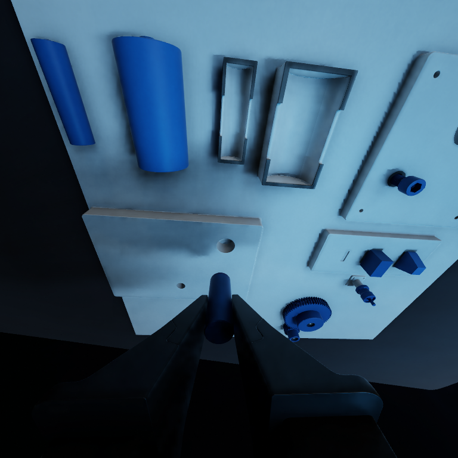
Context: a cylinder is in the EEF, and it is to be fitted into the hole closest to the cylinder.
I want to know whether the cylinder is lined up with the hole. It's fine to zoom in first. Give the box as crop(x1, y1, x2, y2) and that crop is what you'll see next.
crop(120, 160, 320, 360)
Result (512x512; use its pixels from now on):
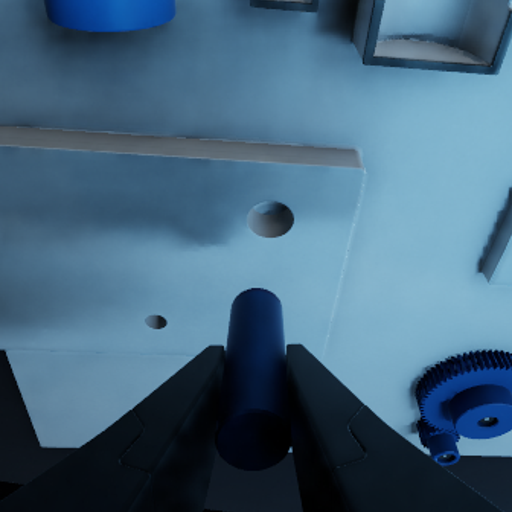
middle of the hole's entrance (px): (270, 220)
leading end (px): (256, 310)
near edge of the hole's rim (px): (270, 201)
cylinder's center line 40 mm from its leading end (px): (254, 409)
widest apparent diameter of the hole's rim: 47 px
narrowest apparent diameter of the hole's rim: 36 px
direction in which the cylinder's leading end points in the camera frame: [-0.03, -0.27, 0.96]
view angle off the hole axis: 39.0°
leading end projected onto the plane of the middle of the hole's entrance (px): (258, 234)

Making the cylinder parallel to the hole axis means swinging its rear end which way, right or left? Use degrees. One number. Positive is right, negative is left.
-0.2

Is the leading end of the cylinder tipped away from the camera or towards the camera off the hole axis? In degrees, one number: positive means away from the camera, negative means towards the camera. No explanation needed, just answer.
17.8

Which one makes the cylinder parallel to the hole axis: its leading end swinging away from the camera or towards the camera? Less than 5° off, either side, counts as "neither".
towards

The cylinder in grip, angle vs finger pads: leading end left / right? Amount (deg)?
left, 0.8°

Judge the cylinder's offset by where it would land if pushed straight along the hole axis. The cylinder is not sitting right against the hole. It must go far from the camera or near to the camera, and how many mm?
Near to the camera, by 7 mm.
